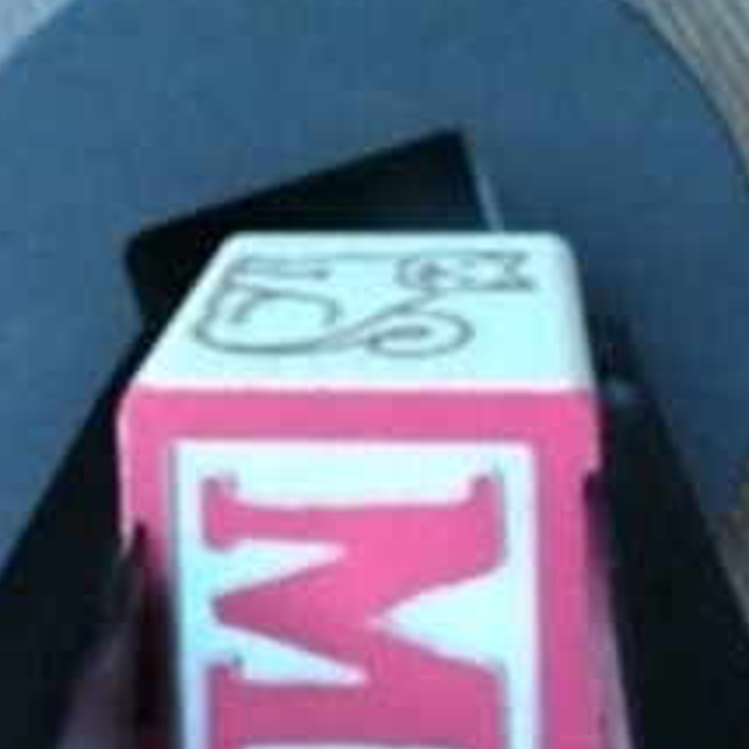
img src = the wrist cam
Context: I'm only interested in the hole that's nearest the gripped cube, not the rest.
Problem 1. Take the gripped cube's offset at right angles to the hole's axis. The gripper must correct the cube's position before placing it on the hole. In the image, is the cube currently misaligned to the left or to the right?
To the right
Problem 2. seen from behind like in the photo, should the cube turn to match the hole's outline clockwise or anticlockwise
anticlockwise
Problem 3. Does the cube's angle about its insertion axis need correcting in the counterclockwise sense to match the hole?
Yes.
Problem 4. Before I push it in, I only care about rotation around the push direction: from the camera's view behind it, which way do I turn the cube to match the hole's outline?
Counterclockwise
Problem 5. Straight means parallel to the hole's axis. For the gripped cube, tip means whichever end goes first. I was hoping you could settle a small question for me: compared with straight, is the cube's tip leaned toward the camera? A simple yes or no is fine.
No
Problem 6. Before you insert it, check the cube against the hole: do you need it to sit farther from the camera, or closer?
Farther
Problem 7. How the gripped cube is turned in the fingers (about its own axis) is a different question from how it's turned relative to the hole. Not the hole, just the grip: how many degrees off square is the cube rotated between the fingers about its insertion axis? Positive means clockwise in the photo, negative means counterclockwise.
2°
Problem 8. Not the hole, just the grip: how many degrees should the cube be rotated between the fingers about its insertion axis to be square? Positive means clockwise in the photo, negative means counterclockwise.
-2°
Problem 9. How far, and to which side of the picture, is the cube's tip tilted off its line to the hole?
10° to the right
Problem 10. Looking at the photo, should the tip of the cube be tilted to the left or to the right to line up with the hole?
To the left.
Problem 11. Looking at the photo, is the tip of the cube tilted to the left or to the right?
To the right.
